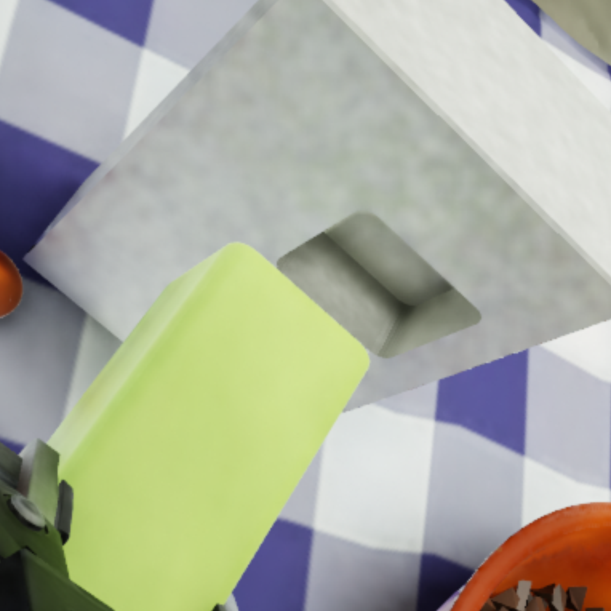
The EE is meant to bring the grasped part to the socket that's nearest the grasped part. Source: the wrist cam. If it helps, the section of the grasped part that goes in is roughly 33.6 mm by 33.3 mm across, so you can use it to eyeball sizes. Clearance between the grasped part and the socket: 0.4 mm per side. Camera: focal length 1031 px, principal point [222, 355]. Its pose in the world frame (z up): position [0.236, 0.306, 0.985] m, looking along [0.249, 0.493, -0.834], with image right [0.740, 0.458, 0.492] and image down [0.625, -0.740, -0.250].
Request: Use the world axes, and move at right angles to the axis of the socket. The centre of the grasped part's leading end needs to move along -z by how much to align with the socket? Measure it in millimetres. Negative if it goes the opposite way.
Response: 6
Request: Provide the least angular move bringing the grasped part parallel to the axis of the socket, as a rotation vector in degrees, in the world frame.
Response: [-6, 0, 1]
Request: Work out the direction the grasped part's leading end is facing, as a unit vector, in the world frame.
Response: [0.02, 0.99, 0.10]
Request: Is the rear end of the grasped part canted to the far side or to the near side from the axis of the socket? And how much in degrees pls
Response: 5.0 degrees to the far side
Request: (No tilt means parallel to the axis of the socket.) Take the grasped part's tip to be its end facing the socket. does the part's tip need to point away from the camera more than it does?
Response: yes
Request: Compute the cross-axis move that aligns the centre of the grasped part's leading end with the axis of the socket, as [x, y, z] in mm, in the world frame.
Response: [18.6, 0.0, -5.9]
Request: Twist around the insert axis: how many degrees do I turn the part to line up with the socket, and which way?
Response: 1.5°, clockwise
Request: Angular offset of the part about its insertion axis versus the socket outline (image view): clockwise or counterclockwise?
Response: counterclockwise
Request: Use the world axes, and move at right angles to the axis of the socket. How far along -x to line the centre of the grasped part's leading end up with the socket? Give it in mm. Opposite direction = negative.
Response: -19
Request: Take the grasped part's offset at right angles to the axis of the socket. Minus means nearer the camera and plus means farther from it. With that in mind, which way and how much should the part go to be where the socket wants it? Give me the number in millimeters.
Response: +12 mm
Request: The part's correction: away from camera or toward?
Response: Away from the camera.
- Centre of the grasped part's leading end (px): [269, 315]
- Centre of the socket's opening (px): [374, 290]
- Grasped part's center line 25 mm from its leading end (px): [198, 419]
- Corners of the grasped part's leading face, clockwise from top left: [171, 280], [243, 230], [380, 353], [291, 384]
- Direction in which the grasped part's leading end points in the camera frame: [0.52, -0.75, 0.41]
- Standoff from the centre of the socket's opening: 26 mm
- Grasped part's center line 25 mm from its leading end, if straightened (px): [206, 418]
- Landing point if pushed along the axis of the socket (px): [326, 220]
